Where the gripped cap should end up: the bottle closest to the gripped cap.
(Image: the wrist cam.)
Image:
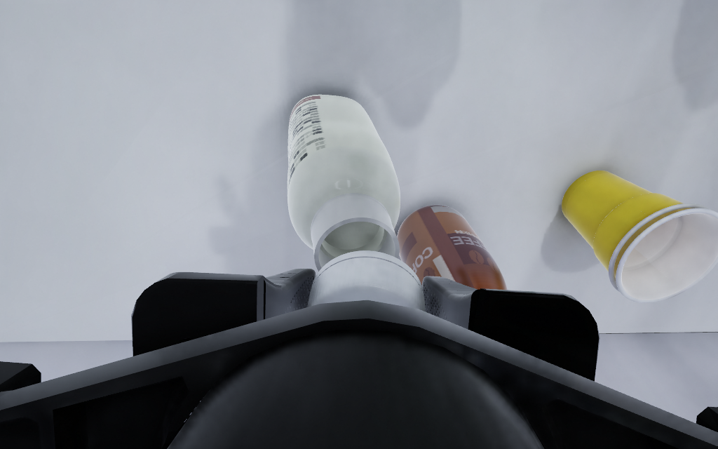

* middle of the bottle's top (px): (357, 254)
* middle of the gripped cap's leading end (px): (366, 299)
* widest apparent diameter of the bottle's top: 86 px
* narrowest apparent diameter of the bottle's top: 69 px
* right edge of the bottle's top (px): (399, 244)
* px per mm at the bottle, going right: 2.6
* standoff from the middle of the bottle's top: 22.7 mm
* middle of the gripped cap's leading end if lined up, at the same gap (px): (366, 293)
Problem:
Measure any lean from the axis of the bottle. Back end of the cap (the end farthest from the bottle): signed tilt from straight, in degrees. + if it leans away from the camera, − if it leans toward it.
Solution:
-6°
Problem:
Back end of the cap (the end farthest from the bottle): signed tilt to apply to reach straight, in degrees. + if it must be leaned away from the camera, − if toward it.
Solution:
6°
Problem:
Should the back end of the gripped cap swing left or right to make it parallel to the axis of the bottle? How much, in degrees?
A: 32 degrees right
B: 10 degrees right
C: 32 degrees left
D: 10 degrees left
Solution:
B
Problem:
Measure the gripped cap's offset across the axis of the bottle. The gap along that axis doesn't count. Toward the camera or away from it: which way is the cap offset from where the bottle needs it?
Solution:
Away
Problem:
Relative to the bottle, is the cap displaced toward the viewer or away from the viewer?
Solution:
Away from the viewer
